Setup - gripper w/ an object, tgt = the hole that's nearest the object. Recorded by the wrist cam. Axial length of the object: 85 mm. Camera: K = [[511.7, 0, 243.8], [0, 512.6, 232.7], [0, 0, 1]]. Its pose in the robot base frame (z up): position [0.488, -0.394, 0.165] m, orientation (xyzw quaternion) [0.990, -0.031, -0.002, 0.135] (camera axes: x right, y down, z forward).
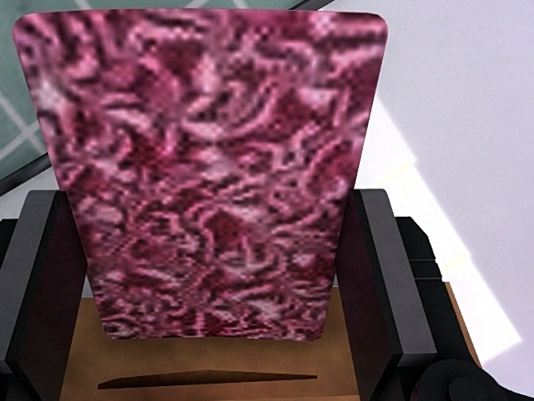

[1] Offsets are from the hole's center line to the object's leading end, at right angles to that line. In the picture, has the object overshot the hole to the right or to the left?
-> It has overshot to the right.
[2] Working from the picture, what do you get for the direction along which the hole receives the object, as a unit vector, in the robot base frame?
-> [0.00, -0.87, -0.49]
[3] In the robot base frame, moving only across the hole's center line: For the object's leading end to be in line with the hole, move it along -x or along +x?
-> -x
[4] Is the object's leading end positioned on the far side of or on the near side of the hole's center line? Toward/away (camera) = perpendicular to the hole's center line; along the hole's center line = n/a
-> Far side
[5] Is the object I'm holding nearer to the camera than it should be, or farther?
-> It's farther than it should be.
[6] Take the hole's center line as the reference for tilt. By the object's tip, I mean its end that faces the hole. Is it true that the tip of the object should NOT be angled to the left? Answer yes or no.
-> yes
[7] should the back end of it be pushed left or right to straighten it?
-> left
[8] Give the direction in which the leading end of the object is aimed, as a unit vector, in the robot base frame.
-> [-0.07, -0.87, -0.49]
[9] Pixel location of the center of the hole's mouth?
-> (207, 376)
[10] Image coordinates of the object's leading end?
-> (214, 338)
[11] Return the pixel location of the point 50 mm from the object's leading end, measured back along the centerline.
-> (209, 194)
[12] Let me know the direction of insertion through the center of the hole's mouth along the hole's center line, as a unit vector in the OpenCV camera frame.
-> [0.05, 0.70, 0.71]
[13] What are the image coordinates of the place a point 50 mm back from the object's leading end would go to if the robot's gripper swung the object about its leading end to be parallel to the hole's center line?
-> (191, 195)
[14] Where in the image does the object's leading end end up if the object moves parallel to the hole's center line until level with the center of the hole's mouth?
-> (217, 353)
